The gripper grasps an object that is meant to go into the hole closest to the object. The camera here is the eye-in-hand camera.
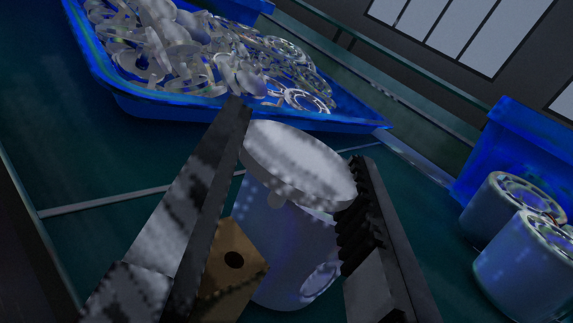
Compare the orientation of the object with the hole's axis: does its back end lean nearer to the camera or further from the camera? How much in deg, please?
Further, 2°

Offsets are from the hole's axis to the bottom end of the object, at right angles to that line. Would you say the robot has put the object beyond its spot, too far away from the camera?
No

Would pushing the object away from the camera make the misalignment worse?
No

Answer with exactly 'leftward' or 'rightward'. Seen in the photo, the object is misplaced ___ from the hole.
rightward

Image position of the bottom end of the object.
(273, 204)

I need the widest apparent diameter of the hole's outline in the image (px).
21 px

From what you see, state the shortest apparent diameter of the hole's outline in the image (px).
16 px

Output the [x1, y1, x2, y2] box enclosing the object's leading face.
[265, 198, 281, 210]

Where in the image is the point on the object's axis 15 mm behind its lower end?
(299, 159)

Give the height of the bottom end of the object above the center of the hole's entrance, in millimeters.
27 mm

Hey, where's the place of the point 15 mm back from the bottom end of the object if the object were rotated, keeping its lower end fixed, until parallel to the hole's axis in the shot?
(298, 159)

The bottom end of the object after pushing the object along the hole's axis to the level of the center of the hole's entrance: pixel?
(236, 270)
